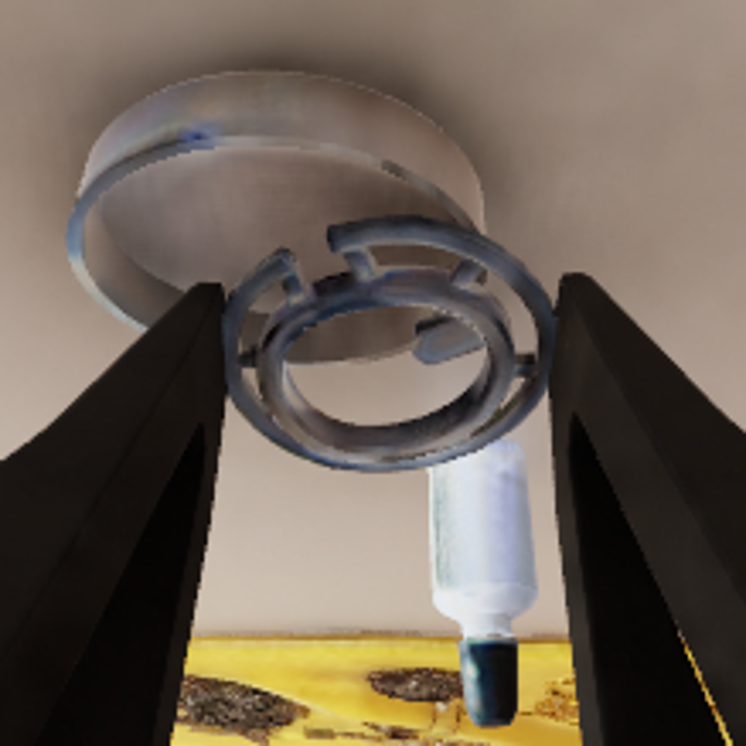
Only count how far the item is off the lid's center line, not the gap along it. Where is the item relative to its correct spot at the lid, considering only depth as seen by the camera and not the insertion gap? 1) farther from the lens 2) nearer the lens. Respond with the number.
1

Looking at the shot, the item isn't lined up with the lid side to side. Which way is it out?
Right

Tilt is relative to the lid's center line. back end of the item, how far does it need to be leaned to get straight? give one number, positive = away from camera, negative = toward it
+15°
